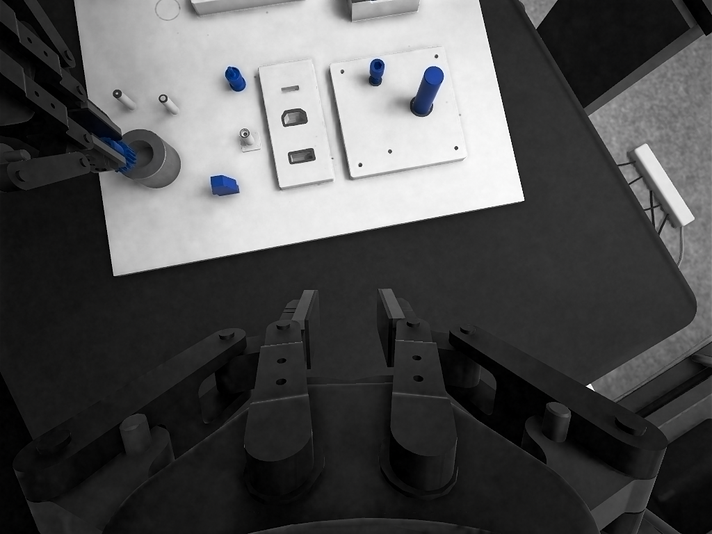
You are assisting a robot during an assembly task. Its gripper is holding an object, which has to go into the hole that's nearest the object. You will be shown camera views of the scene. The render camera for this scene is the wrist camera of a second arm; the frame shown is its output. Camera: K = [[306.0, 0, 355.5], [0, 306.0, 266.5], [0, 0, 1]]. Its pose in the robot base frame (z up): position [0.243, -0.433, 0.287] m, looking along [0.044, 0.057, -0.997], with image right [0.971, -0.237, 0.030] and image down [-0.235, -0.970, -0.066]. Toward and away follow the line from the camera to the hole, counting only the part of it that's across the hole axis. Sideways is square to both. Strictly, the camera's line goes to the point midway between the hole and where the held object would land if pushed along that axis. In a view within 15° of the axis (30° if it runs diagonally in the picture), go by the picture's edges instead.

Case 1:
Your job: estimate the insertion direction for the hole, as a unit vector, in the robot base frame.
[0.00, 0.00, -1.00]

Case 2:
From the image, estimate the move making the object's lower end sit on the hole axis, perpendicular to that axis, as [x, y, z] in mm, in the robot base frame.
[7.0, 9.1, 0.0]

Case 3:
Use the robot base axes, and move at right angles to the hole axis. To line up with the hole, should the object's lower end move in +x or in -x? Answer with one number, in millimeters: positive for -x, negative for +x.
-7.0

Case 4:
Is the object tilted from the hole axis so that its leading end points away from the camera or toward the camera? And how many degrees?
away, 4°

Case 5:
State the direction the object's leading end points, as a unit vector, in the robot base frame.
[-0.11, 0.00, -0.99]
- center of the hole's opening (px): (139,153)
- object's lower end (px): (121,159)
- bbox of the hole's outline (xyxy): [124, 140, 153, 167]
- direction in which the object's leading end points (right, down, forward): [-0.13, 0.09, 0.99]
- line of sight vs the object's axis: 36°
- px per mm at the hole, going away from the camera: 1.2
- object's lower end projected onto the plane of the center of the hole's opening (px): (132,165)
